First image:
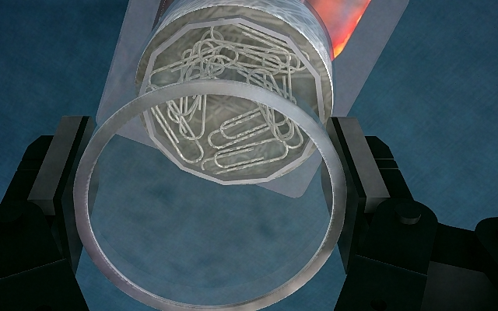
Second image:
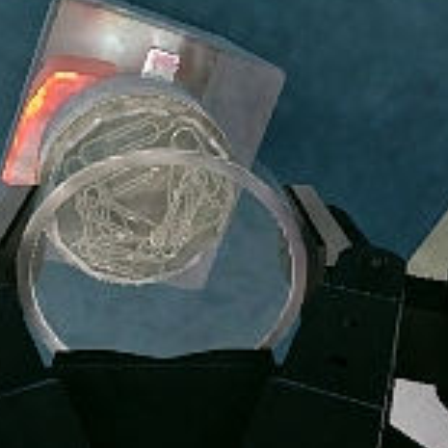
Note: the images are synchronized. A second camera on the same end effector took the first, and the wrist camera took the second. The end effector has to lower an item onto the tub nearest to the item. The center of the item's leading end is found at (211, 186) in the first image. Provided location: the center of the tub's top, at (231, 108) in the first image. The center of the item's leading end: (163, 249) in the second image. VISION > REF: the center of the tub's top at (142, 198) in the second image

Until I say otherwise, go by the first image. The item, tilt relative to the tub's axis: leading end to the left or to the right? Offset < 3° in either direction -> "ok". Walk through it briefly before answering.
Leading end at (211, 186)
10 mm back along its center line: (212, 206)
If it were straight, that would be at (205, 210)
The difference has a component of 5.6 px to the right
At about 4.4 px/mm, that's 5.6 / 4.4 = 1.3 mm
Its rear end leans asin(1.3 / 10) = 7° that way, so its leading end points to the left
Final answer: left
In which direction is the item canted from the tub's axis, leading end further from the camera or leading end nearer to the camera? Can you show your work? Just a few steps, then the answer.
Leading end at (211, 186)
10 mm back along its center line: (212, 206)
If it were straight, that would be at (205, 210)
The difference has a component of 5.1 px nearer to the camera
At about 3.48 px/mm, that's 5.1 / 3.48 = 1.5 mm
Its rear end leans asin(1.5 / 10) = 9° that way, so its leading end points further from the camera
Final answer: further
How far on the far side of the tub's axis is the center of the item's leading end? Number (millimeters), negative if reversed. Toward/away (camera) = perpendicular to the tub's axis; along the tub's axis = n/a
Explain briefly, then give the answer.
The first image: leading end at (211, 186), tub at (231, 108)
The second image: leading end at (163, 249), tub at (142, 198)
Let g be the gap along the axis, d the offset away from the first image's camera, and s the offset to the right in the first image
s ≈ 0.3 mm
In the first image it looks 19.3 mm out along the axis: 0.47 g + 0.88 d = 19.3
In the second image it looks 12.3 mm out along the axis: 0.41 g - 0.81 d - 0.43 s = 12.3
Solving: g = 35.8 mm, d = 2.8 mm
Final answer: 2.8
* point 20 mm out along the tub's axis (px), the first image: (221, 143)
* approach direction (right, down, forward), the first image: [0.10, -0.52, 0.85]
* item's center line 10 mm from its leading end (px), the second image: (163, 276)
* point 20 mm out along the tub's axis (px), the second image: (152, 230)
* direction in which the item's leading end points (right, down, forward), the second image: [-0.03, -0.35, 0.94]
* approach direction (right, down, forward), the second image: [-0.19, -0.23, 0.95]
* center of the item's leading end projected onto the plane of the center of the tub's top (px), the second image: (143, 189)
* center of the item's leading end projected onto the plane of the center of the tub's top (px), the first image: (229, 116)
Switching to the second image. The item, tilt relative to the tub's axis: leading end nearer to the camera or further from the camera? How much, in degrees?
4° nearer
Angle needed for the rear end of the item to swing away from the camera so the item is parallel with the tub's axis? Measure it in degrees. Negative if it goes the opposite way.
-4
